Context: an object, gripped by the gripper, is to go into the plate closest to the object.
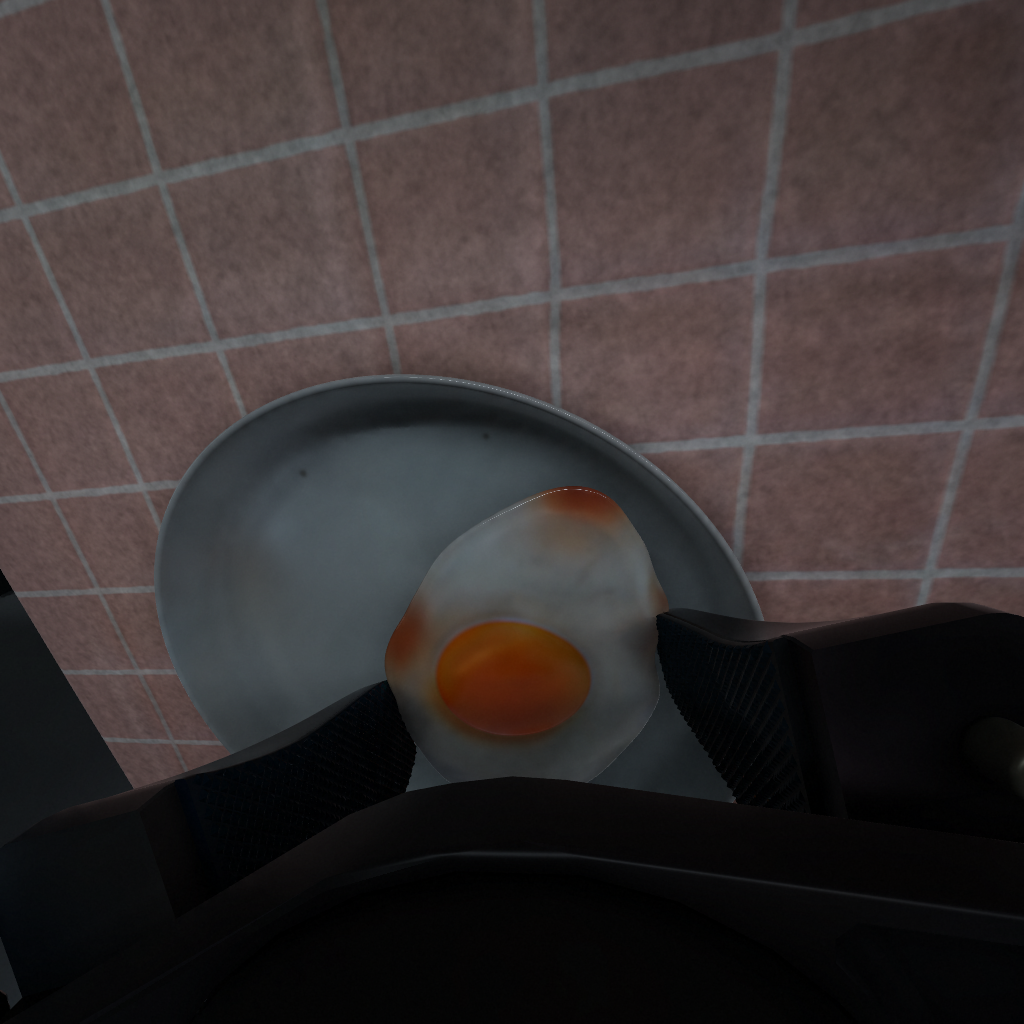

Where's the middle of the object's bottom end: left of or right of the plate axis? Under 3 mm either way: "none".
right

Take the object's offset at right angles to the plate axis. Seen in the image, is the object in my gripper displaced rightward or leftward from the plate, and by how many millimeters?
Rightward, 22.2 mm

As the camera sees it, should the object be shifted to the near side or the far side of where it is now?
the far side

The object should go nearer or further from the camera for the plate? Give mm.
Further, 27.6 mm.

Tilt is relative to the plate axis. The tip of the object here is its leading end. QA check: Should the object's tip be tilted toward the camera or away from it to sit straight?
The tip should be tilted 5° toward the camera.

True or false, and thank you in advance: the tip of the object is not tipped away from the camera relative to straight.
False

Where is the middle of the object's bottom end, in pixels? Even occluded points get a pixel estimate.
[529, 670]

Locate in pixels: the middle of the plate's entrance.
[436, 692]

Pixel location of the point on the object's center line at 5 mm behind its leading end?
[531, 684]

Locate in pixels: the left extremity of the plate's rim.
[160, 596]

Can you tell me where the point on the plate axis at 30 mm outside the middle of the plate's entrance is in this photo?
[396, 785]

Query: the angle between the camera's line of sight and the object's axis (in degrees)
41

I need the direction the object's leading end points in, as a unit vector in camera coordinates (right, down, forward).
[-0.05, -0.38, 0.92]

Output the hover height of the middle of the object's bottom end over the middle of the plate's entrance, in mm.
8.6

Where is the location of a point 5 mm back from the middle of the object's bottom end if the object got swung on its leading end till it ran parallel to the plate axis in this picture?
[526, 684]

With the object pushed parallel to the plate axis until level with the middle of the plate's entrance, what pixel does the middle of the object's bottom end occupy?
[534, 647]
